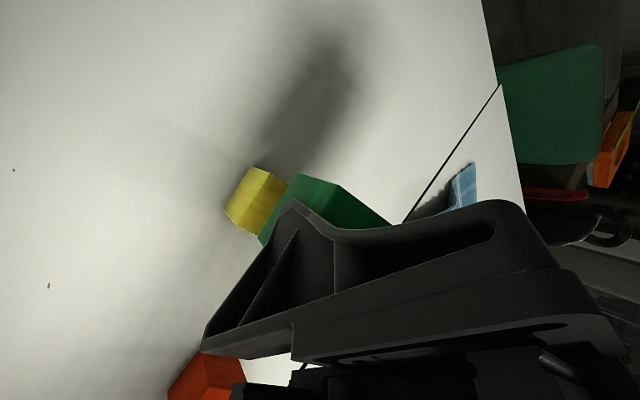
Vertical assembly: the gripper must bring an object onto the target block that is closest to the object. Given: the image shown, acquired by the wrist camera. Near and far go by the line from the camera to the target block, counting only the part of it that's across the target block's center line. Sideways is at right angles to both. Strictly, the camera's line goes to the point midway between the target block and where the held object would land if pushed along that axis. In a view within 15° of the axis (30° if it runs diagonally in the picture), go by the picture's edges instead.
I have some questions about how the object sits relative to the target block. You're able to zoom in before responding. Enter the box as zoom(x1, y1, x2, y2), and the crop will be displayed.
zoom(220, 120, 380, 280)
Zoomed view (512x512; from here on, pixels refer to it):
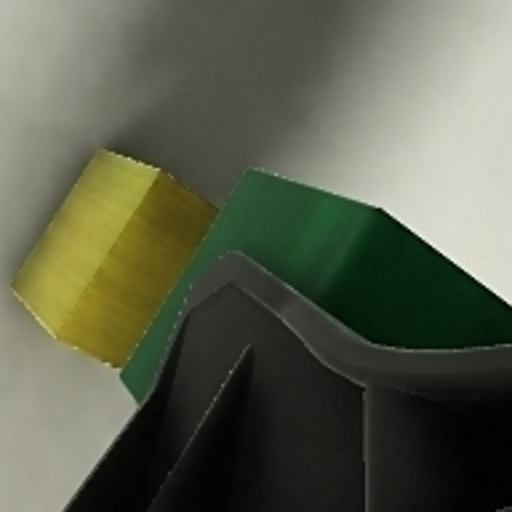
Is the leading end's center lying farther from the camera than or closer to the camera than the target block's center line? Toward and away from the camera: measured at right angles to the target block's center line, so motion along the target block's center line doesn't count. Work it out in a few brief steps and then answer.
Leading end at (274,323), target block at (184,296)
Gap along the axis ≈ 48.9 mm
Pushed straight on, it lands at (183,269)
Its miss has a component of 15.3 px closer to the camera
Scale that way ≈ 3.32 px/mm
Offset = 15.3 / 3.32 = 4.6 mm
So: Closer
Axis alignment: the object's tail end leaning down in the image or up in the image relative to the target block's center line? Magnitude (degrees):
Down, 3°
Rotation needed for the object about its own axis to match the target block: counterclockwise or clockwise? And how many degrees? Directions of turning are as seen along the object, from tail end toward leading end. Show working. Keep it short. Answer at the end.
Across its leading end, its midline runs from (213,423) to (334,225)
Matched to the target block, that would run from (212,422) to (336,226)
So it's rolled about 1° counterclockwise
So: Clockwise, 1°
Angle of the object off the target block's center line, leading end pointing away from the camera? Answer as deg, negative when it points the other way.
4
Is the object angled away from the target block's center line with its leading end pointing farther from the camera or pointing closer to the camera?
Farther
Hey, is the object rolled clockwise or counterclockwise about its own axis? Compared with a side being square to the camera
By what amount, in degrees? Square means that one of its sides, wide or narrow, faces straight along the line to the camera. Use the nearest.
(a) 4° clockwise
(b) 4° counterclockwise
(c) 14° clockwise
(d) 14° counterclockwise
b
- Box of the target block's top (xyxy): [52, 167, 296, 412]
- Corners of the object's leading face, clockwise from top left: (247,164), (409,277), (298,462), (115,377)
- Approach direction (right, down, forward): [-0.55, -0.22, 0.81]
